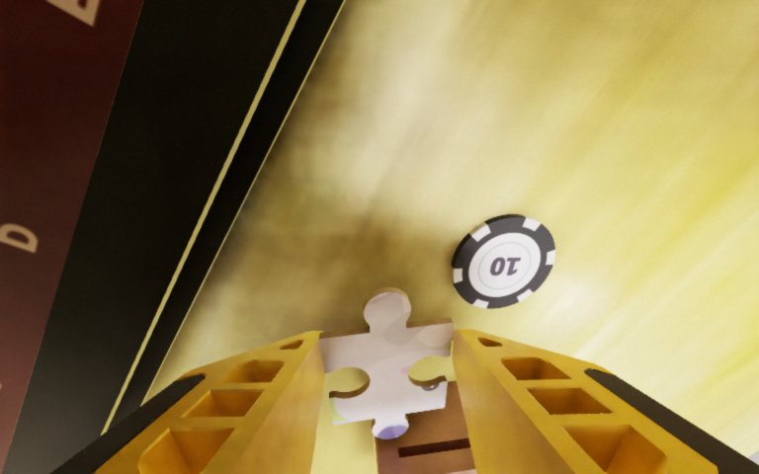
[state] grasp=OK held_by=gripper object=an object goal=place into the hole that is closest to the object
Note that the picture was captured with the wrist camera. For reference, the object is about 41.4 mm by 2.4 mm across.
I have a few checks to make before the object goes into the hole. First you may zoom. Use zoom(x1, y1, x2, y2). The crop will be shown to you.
zoom(230, 104, 600, 474)
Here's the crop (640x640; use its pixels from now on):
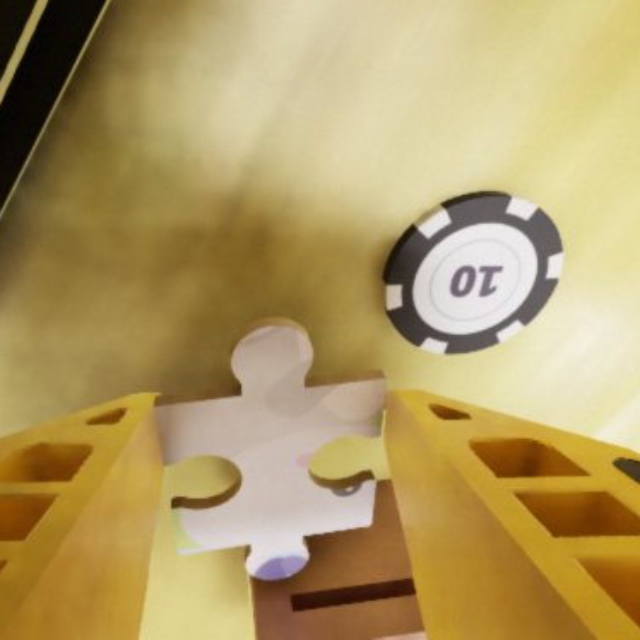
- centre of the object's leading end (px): (276,573)
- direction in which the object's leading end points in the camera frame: [0.03, 0.89, 0.45]
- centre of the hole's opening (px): (384,590)

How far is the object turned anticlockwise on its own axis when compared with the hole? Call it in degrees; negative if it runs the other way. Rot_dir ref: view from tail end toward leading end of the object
+1

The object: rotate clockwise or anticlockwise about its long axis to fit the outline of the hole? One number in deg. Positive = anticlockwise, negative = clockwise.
-1

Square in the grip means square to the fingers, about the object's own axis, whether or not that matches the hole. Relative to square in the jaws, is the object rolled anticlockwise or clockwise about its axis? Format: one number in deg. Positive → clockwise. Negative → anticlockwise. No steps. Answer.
-7

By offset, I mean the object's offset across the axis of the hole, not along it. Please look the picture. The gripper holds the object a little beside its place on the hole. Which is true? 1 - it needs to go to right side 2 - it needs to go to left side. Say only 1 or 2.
1
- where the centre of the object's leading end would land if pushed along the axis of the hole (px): (277,581)

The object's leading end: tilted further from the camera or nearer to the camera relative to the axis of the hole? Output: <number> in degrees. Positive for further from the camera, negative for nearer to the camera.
+1
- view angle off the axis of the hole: 30 deg
